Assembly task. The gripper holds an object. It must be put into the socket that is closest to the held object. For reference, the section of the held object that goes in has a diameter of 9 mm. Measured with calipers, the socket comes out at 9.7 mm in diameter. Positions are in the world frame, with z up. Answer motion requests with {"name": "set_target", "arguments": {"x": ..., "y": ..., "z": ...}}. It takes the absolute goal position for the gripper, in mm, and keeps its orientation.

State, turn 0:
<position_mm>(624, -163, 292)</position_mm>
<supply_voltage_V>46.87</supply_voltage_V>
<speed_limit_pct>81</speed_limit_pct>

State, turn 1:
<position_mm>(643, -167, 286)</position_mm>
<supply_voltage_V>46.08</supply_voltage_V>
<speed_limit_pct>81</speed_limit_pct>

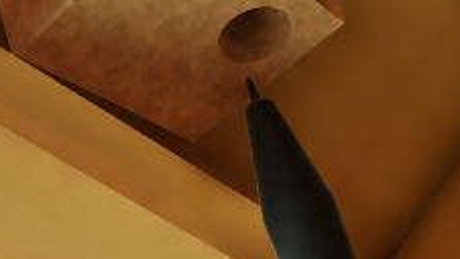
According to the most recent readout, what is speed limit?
81%
